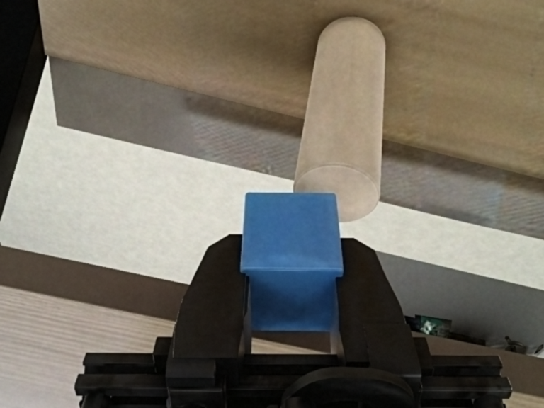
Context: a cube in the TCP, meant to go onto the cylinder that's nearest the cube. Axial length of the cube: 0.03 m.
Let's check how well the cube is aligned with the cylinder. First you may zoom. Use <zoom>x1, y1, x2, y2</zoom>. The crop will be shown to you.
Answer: <zoom>140, 80, 400, 340</zoom>
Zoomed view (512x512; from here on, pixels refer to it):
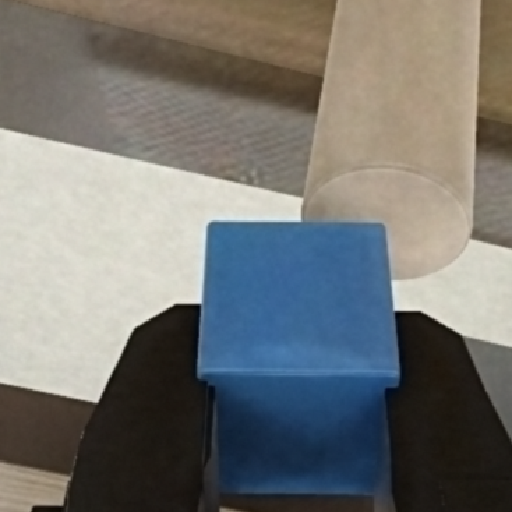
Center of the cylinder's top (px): (385, 228)
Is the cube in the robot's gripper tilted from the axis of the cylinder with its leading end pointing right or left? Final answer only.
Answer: Left
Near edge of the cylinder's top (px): (395, 167)
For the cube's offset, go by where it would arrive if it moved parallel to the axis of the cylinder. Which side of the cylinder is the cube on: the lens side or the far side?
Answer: the lens side
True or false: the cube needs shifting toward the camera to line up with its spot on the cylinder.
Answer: False
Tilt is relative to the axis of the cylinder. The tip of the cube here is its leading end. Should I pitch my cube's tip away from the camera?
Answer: No.
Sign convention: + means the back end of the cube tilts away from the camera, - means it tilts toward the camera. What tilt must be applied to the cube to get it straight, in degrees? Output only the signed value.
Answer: +5
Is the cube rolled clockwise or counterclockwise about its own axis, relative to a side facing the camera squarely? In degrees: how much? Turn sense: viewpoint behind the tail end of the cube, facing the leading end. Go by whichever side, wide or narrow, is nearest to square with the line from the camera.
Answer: Clockwise, 2°
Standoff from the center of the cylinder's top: 20.1 mm
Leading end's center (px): (294, 285)
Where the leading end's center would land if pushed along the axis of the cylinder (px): (309, 195)
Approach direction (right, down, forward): [0.15, -0.74, 0.66]
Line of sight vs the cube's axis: 46°
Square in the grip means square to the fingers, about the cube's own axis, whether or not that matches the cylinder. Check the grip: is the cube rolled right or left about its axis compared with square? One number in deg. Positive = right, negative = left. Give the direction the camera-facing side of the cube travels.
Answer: 0
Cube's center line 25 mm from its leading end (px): (296, 410)
